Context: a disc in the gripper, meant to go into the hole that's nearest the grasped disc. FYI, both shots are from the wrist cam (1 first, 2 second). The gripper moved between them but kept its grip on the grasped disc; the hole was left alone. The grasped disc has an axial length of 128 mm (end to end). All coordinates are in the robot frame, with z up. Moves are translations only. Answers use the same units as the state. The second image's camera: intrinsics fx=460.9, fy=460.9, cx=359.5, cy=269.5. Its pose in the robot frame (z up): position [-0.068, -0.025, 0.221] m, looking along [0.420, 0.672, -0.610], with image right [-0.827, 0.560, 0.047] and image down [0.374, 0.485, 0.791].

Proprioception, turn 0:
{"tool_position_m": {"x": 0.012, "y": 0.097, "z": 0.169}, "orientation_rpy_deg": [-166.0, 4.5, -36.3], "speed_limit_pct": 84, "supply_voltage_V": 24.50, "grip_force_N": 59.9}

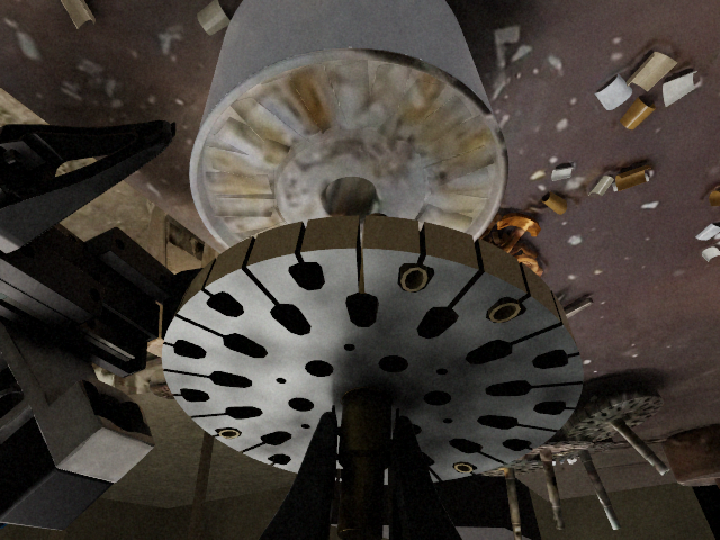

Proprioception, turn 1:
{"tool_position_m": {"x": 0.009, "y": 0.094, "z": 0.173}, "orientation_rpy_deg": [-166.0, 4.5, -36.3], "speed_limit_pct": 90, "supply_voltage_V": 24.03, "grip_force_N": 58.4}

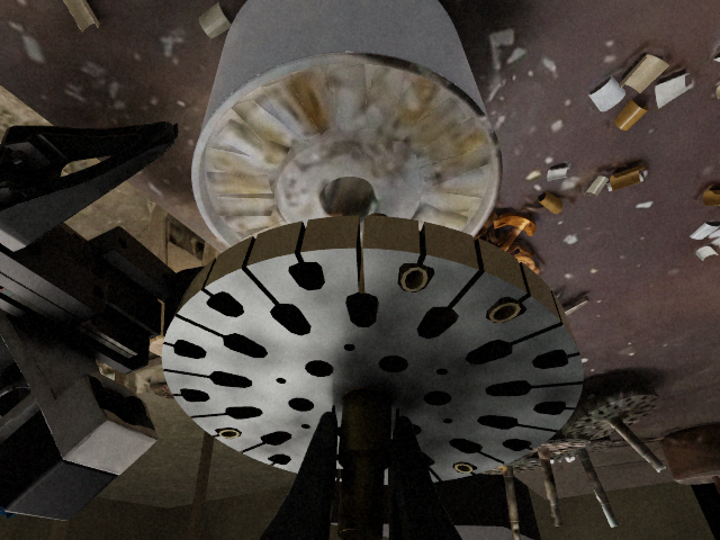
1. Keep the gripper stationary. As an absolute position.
{"x": 0.009, "y": 0.094, "z": 0.173}
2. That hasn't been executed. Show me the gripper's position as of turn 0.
{"x": 0.012, "y": 0.097, "z": 0.169}
